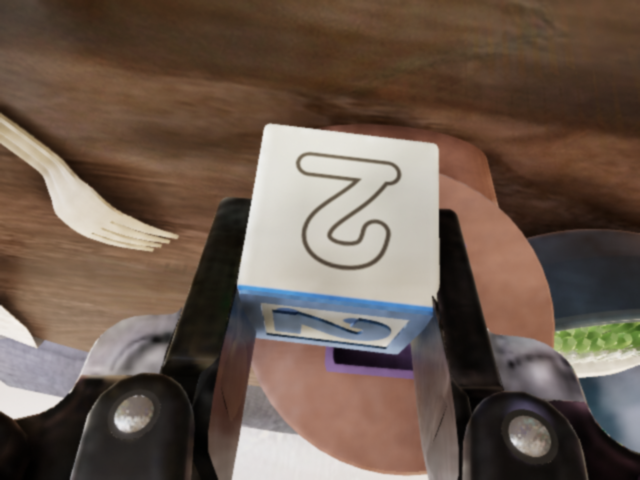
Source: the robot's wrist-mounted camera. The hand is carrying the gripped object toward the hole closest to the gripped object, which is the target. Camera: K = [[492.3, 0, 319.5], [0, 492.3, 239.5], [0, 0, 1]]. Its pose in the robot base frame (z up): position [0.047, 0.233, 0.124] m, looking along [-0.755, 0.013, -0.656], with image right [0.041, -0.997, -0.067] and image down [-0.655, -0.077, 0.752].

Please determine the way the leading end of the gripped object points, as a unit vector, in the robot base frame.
[-0.96, 0.04, -0.28]

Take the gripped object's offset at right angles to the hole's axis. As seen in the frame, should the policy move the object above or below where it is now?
Below

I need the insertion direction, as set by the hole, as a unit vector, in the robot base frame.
[-0.93, 0.00, -0.36]

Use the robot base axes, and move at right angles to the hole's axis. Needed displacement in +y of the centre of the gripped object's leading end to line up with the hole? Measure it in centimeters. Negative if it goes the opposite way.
-1.81

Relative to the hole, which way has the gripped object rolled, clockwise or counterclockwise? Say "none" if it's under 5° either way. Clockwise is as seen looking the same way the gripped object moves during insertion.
none

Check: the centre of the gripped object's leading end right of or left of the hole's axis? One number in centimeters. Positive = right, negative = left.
-1.81

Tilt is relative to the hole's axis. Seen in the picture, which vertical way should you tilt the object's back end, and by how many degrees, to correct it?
Down, 5.2°

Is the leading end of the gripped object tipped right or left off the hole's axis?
left

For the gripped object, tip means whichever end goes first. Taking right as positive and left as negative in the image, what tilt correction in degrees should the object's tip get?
2.4°

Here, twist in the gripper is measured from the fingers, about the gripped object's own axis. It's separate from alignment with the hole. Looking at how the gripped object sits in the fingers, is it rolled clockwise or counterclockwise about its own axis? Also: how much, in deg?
clockwise, 2.3°
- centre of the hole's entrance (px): [398, 303]
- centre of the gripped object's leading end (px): [331, 275]
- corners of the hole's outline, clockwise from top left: [340, 238], [459, 247], [462, 374], [332, 365]
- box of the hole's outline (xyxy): [332, 238, 462, 374]
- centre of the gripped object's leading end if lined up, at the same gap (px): [415, 281]
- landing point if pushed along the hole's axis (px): [328, 298]
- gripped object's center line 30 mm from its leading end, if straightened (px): [337, 223]
